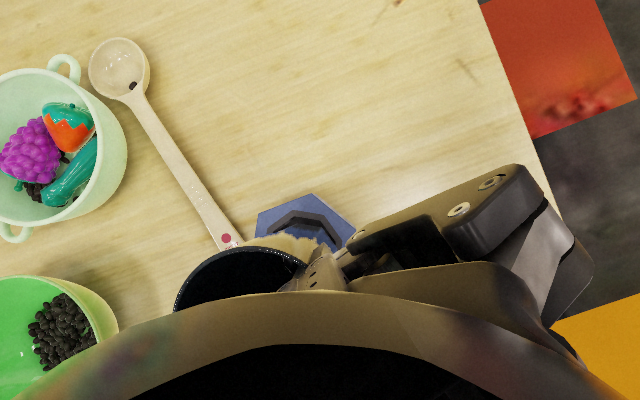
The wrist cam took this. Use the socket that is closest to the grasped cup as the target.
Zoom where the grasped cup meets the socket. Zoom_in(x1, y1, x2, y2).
zoom_in(220, 160, 390, 330)
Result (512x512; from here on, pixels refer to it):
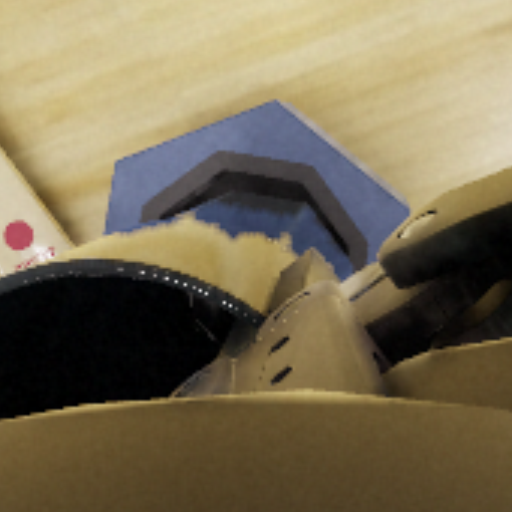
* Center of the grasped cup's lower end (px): [257, 285]
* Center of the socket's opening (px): [247, 271]
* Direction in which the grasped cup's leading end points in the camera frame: [0.12, -0.09, 0.99]

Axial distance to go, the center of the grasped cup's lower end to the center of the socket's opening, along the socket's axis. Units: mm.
Hard to tell when looking along the axis: roughly 18 to 48 mm. A look from the side would help.
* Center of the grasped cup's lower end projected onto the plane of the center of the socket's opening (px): [267, 272]

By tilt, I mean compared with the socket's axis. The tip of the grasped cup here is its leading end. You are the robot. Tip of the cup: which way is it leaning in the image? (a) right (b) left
a

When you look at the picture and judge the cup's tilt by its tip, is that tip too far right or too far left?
The tip is too far right.

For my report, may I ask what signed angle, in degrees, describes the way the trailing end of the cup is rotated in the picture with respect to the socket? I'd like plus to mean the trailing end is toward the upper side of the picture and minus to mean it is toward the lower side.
-5°

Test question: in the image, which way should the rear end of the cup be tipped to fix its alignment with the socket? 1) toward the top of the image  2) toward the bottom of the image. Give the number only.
1
